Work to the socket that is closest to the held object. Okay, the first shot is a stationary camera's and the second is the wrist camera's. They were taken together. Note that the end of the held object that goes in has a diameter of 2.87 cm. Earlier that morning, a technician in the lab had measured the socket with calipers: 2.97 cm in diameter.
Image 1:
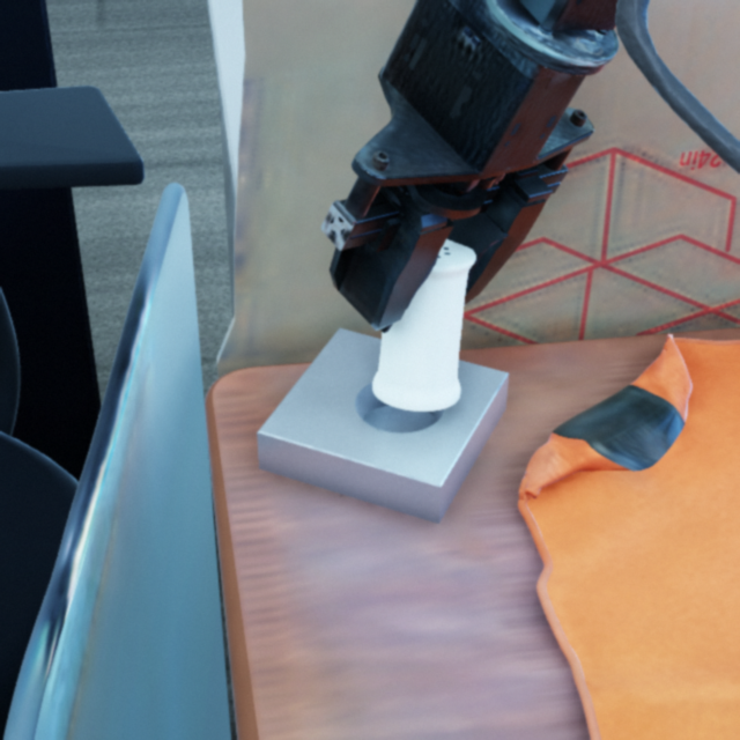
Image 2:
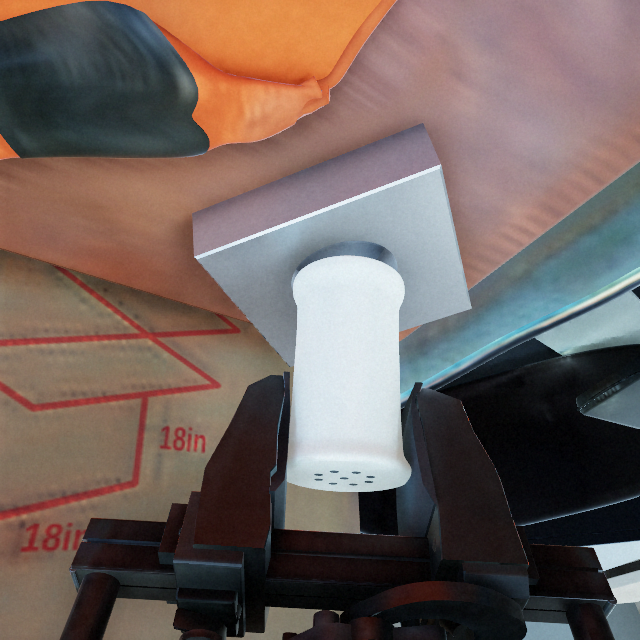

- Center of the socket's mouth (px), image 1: [400, 404]
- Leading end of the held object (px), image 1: [416, 393]
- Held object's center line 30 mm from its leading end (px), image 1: [423, 307]
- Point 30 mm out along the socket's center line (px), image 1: [402, 330]
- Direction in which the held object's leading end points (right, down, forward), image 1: [-0.07, 0.91, 0.42]
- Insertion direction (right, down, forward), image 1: [-0.01, 0.79, 0.61]
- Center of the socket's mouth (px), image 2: [344, 278]
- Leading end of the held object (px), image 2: [348, 286]
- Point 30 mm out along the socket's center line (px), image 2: [367, 371]
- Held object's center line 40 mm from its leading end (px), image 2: [345, 436]
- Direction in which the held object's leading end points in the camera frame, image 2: [0.04, -0.88, 0.48]
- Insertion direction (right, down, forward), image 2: [-0.16, -0.81, 0.57]
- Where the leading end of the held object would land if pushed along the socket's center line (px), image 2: [343, 263]
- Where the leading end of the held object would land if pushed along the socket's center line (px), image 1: [415, 411]
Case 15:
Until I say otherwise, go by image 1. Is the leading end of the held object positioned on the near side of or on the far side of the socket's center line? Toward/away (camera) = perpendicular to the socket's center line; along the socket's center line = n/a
Near side
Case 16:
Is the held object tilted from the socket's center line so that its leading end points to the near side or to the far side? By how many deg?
Near side, 12.8 degrees
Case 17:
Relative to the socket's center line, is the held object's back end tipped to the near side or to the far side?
Far side
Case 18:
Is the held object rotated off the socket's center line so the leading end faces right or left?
Left
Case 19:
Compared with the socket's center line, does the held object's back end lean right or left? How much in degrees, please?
Right, 2.9 degrees
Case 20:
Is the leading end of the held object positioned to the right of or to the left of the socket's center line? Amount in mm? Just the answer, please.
Right, 5.1 mm
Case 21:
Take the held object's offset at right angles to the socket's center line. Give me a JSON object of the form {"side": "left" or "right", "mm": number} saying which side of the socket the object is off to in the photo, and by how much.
{"side": "right", "mm": 5.1}
